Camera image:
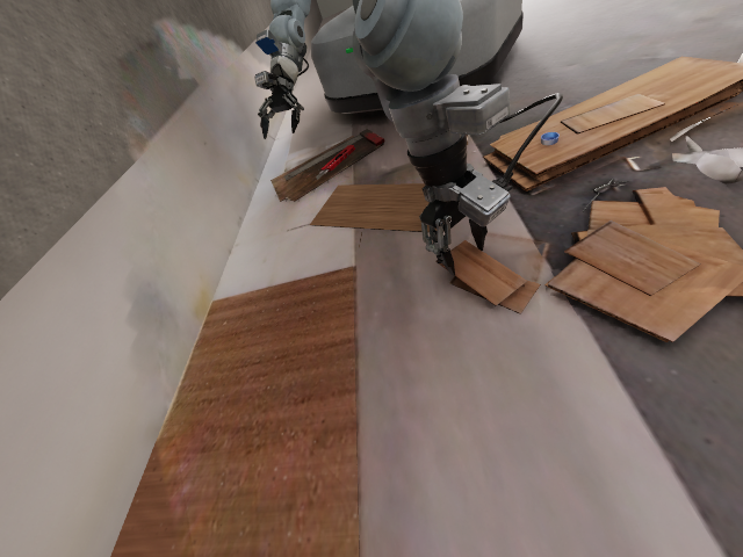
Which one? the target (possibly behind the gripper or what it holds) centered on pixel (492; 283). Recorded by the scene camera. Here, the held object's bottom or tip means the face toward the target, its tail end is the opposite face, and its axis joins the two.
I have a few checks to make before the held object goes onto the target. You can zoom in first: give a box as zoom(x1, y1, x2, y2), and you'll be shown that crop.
zoom(380, 160, 580, 360)
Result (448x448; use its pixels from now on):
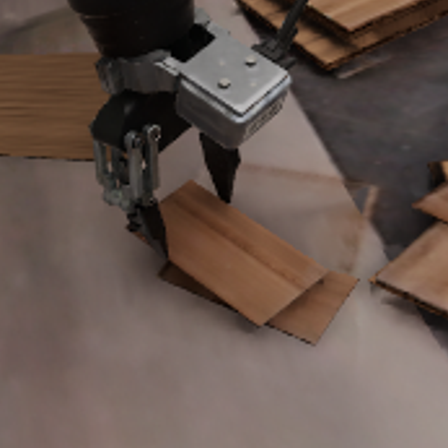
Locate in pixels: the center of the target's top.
[251, 277]
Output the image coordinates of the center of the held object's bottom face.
[222, 249]
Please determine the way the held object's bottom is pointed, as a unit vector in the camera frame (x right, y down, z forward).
[0.16, 0.52, 0.84]
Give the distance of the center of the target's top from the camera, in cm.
50.2 cm
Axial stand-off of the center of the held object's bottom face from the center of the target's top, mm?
Hard to tell from this far: about 12 to 63 mm. A closer look would help.
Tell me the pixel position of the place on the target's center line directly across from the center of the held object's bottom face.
[251, 260]
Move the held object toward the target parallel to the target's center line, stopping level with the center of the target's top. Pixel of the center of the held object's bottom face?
[223, 265]
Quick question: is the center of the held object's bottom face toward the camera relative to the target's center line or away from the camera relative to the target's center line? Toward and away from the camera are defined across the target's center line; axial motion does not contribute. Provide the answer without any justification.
Away
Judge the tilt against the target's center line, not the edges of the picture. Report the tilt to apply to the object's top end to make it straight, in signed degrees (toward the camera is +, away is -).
-7°
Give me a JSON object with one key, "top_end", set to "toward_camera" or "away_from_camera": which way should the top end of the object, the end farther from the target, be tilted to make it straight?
{"top_end": "away_from_camera"}
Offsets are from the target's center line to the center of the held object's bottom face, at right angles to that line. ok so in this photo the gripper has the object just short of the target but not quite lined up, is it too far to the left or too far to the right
too far to the left
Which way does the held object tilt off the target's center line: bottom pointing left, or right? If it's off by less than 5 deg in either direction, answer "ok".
Left
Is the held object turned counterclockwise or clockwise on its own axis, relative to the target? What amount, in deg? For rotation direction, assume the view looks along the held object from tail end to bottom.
Clockwise, 9 deg
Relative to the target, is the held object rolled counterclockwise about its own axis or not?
No
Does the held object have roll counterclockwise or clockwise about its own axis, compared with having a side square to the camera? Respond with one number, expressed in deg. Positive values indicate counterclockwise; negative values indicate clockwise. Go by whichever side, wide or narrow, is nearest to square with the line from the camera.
-28
